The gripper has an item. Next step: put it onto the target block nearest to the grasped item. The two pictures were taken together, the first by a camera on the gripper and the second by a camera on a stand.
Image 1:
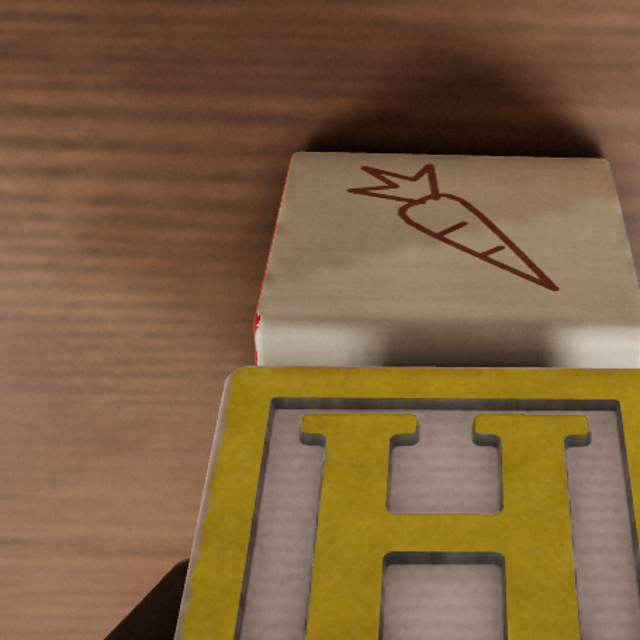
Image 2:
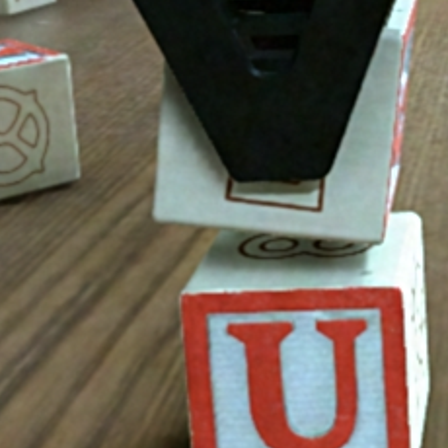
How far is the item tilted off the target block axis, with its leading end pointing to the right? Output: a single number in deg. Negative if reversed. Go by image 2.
-8
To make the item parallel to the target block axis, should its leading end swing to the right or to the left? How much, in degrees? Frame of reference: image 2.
8 degrees right
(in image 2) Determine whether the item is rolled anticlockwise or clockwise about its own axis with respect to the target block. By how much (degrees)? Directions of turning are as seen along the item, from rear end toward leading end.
1 degree anticlockwise
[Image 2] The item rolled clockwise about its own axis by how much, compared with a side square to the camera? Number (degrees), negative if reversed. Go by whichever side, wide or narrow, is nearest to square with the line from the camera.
6
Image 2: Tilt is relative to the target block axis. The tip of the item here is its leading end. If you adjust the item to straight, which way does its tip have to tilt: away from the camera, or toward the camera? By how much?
Toward the camera, 2 degrees
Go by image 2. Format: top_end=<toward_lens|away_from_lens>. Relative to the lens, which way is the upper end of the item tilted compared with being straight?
top_end=toward_lens
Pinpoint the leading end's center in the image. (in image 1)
(445, 512)
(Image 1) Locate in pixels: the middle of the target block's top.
(448, 481)
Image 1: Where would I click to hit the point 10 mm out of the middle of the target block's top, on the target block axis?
(448, 569)
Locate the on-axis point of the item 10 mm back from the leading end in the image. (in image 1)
(443, 626)
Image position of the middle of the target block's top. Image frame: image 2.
(307, 248)
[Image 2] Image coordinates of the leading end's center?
(283, 201)
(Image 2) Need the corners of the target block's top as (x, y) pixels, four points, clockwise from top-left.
(223, 216), (420, 210), (404, 284), (176, 292)
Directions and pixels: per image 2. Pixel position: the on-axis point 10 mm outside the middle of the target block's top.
(303, 180)
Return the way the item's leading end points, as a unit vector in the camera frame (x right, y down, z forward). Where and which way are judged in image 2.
[-0.13, 0.97, 0.21]
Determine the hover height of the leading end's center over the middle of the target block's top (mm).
7.2
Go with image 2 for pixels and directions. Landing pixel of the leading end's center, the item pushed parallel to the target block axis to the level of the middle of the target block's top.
(286, 249)
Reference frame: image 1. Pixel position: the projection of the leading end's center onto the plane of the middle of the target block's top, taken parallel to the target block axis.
(445, 452)
